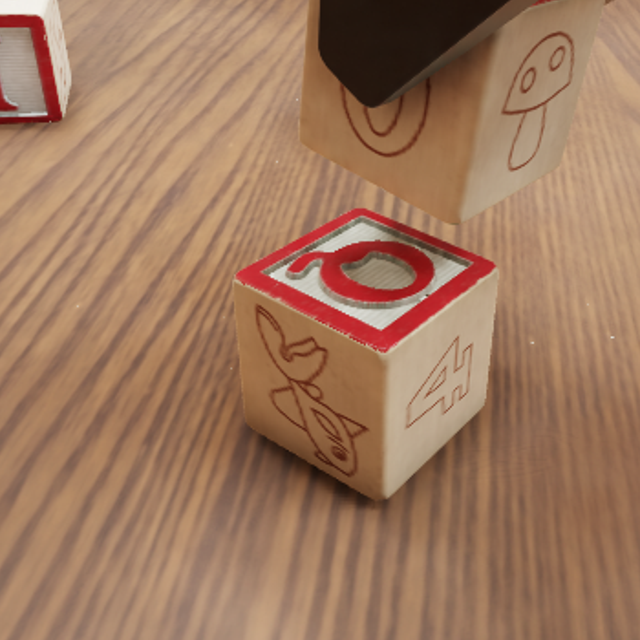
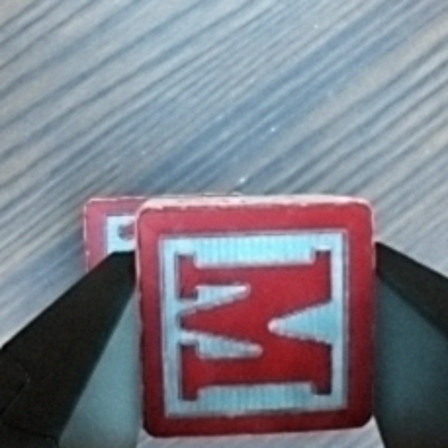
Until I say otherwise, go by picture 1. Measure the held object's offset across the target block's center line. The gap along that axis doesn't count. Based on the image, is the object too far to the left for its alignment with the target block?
No
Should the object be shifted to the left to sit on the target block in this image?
Yes
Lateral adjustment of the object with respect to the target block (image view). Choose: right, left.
Left
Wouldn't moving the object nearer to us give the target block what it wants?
Yes
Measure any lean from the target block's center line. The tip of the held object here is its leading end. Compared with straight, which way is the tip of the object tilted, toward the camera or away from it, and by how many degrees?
Away from the camera, 2°
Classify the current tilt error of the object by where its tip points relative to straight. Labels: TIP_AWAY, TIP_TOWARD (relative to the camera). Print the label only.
TIP_AWAY
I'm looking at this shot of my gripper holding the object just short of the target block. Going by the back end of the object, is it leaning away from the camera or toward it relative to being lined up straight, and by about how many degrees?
Toward the camera, 2°
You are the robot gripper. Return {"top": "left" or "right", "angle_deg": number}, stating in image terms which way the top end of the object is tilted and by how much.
{"top": "right", "angle_deg": 6}
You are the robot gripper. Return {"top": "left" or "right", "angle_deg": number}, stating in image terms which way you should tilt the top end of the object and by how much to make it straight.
{"top": "left", "angle_deg": 6}
